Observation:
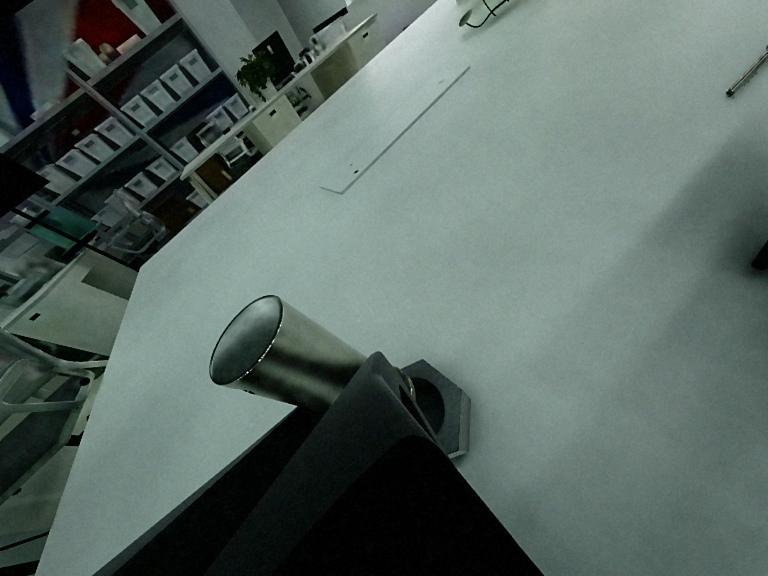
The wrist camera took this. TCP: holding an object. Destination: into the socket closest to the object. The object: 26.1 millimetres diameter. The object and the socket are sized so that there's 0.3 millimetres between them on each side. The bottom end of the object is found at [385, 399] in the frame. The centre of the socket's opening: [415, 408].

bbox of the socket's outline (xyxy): [388, 377, 444, 443]
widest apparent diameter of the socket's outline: 66 px
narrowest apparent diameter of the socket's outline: 56 px
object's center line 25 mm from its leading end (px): [351, 383]
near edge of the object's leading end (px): [414, 412]
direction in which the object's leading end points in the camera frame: [0.45, 0.55, 0.70]
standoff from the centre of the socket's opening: 20.6 mm
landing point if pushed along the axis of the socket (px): [405, 407]
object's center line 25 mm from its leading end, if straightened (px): [351, 386]
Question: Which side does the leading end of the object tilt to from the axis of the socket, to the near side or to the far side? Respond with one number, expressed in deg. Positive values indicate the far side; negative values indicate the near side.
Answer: -1
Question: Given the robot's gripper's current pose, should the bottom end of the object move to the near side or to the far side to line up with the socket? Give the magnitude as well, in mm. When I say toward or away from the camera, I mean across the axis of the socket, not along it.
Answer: 4.8 mm to the near side
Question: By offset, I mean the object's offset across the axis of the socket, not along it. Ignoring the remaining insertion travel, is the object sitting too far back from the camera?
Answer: Yes.
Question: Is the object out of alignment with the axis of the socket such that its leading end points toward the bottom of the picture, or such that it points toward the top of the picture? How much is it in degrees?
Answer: 1 degree down
